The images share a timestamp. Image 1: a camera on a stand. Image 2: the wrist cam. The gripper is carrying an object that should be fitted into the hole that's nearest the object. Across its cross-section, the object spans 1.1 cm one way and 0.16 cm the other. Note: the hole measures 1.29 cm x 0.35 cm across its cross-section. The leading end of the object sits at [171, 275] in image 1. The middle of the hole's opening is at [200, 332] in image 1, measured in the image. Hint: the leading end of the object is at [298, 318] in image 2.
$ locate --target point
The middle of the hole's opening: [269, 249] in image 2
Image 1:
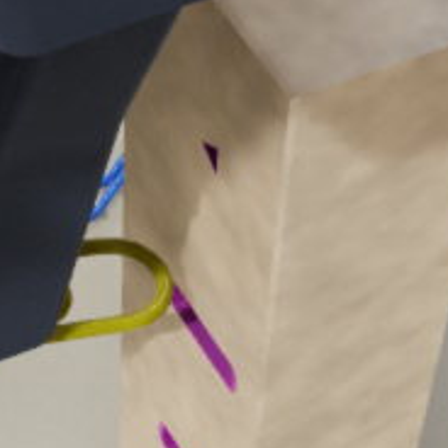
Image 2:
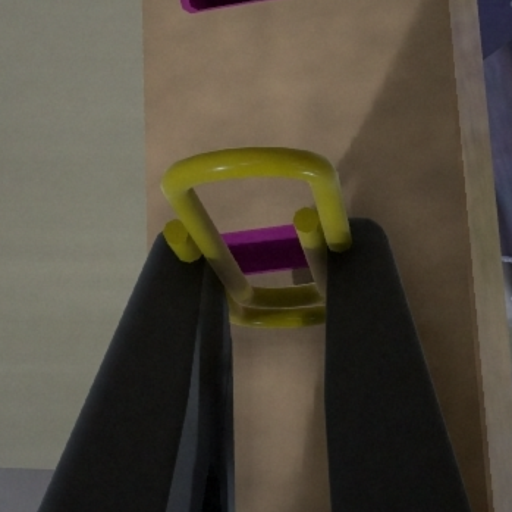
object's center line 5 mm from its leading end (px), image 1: [118, 283]
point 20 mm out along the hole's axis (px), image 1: [0, 410]
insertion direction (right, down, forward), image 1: [0.82, -0.35, 0.45]
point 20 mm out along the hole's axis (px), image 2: [193, 169]
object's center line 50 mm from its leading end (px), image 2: [224, 163]
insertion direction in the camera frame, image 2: [0.30, 0.30, 0.90]
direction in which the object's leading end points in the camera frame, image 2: [0.13, 0.22, 0.97]
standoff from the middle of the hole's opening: 1.9 mm
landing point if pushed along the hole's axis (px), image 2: [304, 324]
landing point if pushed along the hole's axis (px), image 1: [189, 268]

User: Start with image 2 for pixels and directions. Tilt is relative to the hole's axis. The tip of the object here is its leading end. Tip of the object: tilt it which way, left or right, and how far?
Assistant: 10° to the right

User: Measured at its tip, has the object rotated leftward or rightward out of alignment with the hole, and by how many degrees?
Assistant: Leftward, 10°

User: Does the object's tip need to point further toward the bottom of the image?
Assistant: Yes

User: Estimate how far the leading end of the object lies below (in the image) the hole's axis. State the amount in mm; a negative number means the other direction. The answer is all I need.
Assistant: 6.6

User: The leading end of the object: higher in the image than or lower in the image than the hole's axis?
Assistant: lower

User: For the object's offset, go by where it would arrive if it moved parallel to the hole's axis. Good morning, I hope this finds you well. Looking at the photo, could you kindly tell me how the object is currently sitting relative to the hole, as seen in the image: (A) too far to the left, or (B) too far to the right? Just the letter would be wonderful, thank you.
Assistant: B

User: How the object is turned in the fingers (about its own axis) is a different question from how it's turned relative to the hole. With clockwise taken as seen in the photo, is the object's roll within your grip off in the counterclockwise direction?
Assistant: Yes

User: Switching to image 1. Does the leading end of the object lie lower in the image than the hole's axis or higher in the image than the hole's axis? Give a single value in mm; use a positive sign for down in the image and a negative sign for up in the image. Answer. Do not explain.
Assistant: -5.9

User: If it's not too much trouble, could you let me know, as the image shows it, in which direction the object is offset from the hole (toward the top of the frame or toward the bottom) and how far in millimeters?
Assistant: Toward the top of the frame, 5.9 mm

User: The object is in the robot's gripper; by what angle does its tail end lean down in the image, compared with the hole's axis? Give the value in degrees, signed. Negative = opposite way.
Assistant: -12

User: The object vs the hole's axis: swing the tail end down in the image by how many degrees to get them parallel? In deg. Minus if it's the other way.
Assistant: 12
